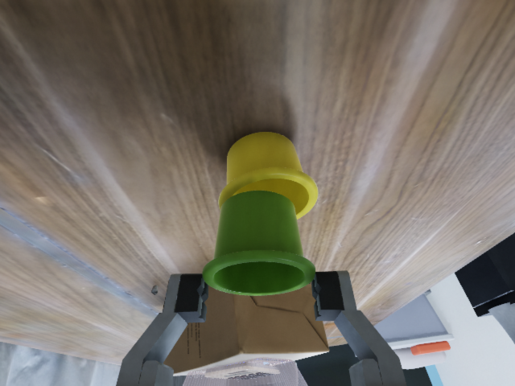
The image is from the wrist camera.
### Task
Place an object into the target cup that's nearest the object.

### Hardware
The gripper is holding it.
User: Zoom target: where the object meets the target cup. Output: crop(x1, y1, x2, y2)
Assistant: crop(140, 130, 340, 330)
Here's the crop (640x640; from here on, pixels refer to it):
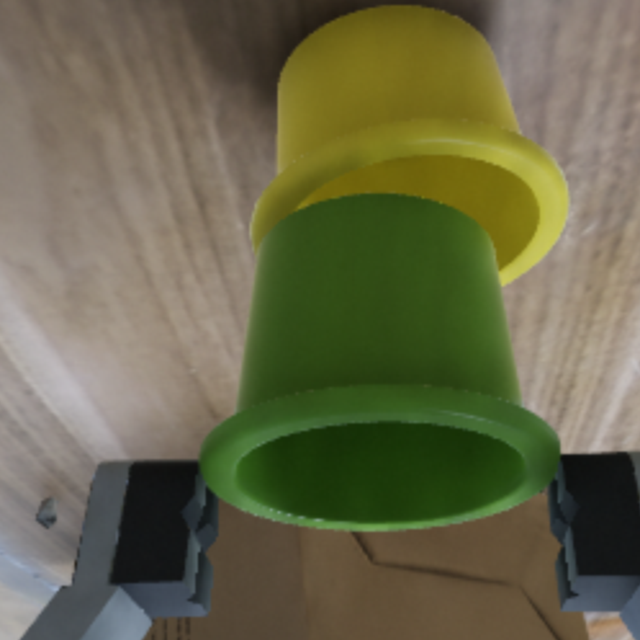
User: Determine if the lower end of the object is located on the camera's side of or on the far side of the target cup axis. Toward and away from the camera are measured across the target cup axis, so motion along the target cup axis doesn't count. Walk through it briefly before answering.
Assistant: Leading end at (375, 261), target cup at (412, 238)
Gap along the axis ≈ 5.6 mm
Pushed straight in, it lands at (372, 233)
Its miss has a component of 11.3 px towards the camera
Scale that way ≈ 3.23 px/mm
Offset = 11.3 / 3.23 = 3.5 mm
Answer: camera's side
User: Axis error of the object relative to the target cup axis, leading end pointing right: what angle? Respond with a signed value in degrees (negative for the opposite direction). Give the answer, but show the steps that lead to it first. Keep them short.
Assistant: Leading end at (375, 261)
30 mm back along its center line: (379, 436)
If it were straight, that would be at (398, 435)
The difference has a component of 19.1 px left
At about 6.85 px/mm, that's 19.1 / 6.85 = 2.8 mm
Its tail end leans asin(2.8 / 30) = 5° that way, so its leading end points right
Answer: 5
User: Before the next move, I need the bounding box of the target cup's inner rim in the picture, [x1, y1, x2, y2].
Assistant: [285, 158, 541, 303]
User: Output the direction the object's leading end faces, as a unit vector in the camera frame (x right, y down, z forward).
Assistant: [-0.02, -0.81, 0.59]
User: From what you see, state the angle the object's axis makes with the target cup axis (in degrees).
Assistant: 5 degrees
